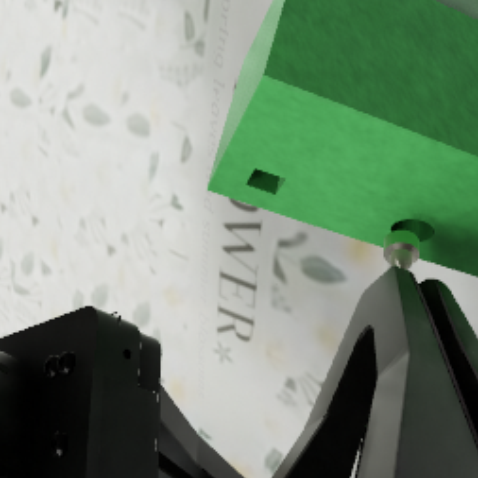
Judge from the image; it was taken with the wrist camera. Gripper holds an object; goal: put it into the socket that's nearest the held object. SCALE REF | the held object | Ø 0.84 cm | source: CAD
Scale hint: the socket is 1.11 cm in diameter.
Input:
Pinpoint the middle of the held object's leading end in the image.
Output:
(401, 242)

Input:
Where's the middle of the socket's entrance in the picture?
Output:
(412, 230)

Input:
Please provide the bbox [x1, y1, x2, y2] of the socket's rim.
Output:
[390, 219, 434, 241]

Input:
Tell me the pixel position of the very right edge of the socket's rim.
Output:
(434, 232)

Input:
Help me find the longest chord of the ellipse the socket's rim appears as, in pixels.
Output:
44

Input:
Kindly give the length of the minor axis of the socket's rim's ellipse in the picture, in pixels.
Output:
22

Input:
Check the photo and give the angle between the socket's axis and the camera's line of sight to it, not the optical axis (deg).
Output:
59

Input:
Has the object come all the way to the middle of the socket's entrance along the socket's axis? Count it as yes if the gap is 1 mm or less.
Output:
No

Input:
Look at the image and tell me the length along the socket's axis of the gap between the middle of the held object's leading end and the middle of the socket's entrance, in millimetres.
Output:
8.9

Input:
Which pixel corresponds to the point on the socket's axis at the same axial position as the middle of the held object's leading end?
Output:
(410, 261)

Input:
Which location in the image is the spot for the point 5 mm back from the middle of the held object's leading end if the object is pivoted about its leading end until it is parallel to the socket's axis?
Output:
(399, 260)

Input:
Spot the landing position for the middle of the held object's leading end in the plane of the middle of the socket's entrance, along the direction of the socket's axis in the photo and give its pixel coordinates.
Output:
(404, 210)

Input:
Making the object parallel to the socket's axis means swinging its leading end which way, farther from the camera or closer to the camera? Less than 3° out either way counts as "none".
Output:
Closer

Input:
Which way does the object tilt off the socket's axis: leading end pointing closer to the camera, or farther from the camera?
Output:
Farther

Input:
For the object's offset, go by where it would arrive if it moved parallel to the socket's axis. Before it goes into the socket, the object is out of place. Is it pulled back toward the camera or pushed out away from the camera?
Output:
Pulled back

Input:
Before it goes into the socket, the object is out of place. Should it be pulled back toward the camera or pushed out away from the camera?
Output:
Pushed out

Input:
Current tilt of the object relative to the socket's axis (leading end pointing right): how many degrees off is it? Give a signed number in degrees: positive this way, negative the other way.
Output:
-3

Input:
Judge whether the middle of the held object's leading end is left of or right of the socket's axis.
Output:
Left

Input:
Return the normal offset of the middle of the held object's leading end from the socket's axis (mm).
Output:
9.5
